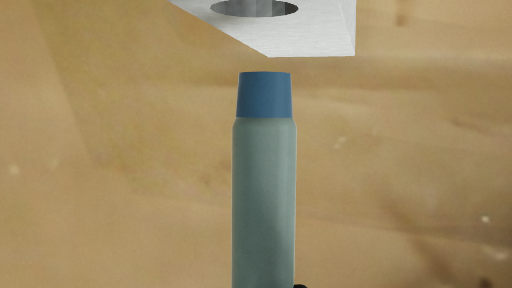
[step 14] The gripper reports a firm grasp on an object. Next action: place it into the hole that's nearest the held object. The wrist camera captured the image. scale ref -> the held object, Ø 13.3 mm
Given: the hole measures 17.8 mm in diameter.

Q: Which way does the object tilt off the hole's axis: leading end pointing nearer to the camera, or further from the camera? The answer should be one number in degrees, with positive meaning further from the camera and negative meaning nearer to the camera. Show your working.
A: If it were straight, the object would be seen about 85° from end-on
It's seen about 86° from end-on
Its rear end leans 86 - 85 = 1° further from the camera, so its leading end points nearer to the camera
=> -1
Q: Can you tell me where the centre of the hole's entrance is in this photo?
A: (254, 9)
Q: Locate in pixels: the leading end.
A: (264, 73)
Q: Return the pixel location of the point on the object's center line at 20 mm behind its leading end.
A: (263, 170)
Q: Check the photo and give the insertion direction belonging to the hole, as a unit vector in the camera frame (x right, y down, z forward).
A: [0.01, -1.00, -0.06]
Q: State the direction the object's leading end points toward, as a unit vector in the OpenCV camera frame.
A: [0.01, -1.00, -0.07]
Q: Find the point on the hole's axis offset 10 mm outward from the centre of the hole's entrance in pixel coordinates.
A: (253, 58)
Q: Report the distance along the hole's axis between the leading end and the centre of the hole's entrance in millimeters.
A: 12.9 mm
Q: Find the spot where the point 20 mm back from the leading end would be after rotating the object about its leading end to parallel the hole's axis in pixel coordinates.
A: (263, 170)
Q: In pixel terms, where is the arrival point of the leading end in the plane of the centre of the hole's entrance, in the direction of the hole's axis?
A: (265, 9)
